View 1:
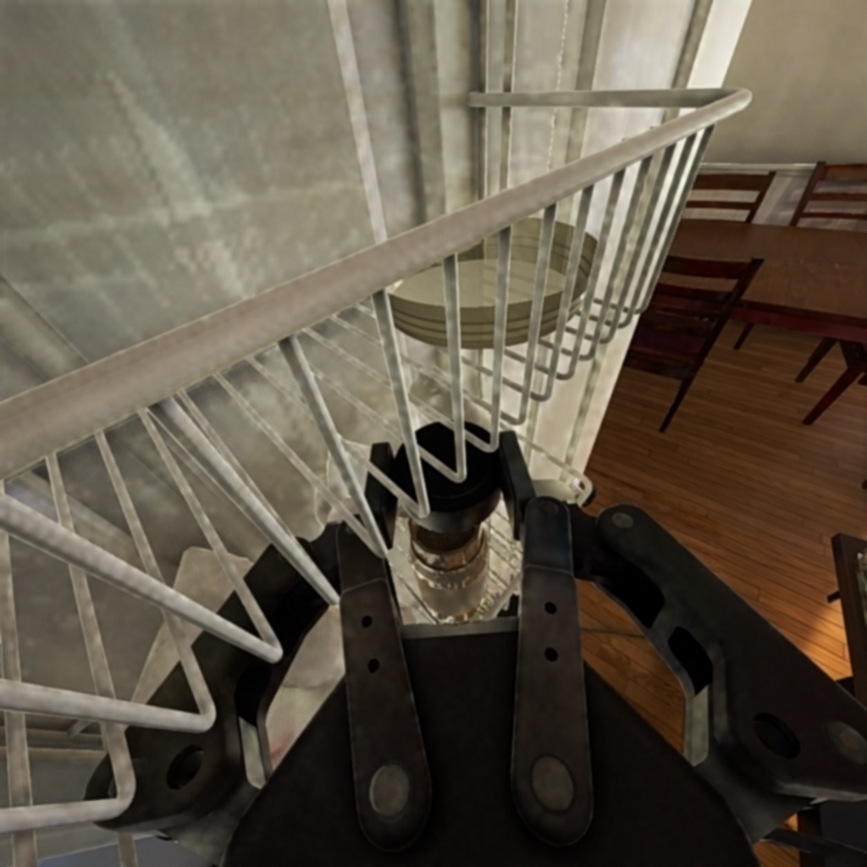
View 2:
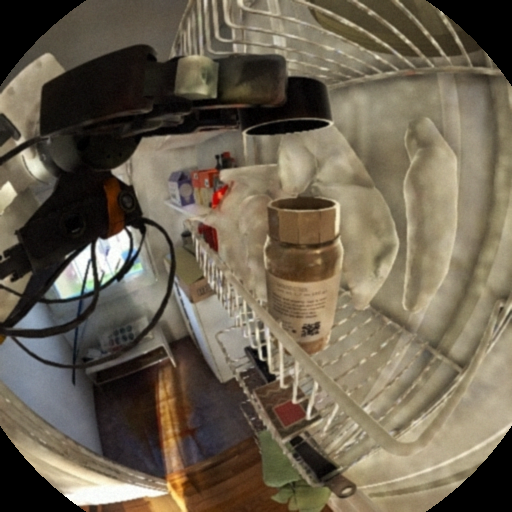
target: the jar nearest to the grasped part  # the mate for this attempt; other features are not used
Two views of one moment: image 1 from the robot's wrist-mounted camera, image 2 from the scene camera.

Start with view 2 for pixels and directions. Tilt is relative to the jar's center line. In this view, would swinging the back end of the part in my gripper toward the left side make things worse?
Yes

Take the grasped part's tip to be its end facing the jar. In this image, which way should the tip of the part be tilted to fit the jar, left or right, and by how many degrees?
Left, 4 degrees

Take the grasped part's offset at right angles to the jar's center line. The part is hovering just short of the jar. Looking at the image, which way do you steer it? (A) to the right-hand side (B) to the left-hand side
A

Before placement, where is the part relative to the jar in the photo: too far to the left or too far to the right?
It's too far to the left.

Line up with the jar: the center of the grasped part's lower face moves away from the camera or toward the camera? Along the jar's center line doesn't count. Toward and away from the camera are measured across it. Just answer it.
away

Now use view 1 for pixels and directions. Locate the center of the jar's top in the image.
[444, 520]

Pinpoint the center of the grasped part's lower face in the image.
[450, 485]

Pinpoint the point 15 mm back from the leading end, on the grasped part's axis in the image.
[447, 465]

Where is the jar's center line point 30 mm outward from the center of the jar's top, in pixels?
[438, 487]

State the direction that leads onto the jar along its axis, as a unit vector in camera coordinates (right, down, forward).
[0.11, 0.69, 0.71]

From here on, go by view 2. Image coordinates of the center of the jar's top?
[303, 202]

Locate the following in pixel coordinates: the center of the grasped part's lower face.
[287, 128]

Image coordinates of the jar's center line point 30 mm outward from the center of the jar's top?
[301, 145]

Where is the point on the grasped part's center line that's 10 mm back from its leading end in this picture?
[284, 109]

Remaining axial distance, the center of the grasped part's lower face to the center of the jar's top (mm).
39 mm

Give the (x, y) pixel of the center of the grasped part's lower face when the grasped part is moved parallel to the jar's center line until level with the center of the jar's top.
[291, 204]

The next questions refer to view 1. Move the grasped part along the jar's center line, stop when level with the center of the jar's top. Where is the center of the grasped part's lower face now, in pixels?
[455, 529]

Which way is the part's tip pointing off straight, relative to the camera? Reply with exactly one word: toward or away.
away

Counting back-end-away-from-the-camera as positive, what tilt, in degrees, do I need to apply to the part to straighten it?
4 degrees
